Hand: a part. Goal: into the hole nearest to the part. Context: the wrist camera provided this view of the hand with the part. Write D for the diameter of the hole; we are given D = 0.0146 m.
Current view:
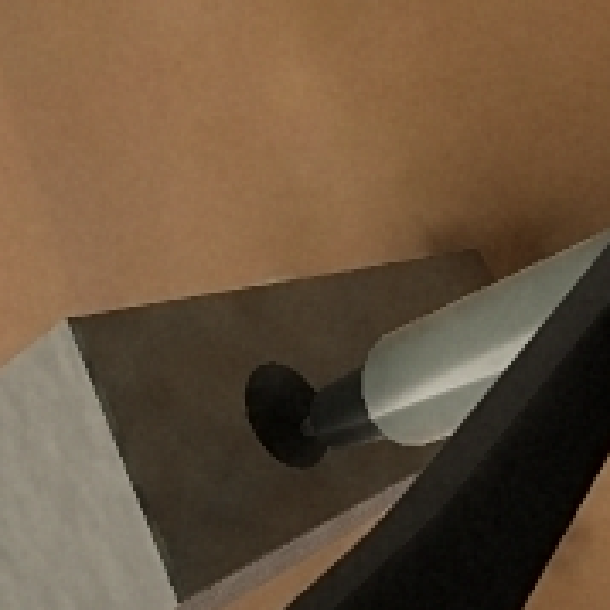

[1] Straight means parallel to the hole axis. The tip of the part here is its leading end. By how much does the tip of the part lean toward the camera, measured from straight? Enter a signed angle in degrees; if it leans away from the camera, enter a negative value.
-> -24°
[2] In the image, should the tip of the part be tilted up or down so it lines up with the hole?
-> down
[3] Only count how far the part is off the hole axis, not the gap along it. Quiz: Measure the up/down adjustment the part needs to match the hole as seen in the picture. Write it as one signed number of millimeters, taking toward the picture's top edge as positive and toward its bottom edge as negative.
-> +2.8 mm
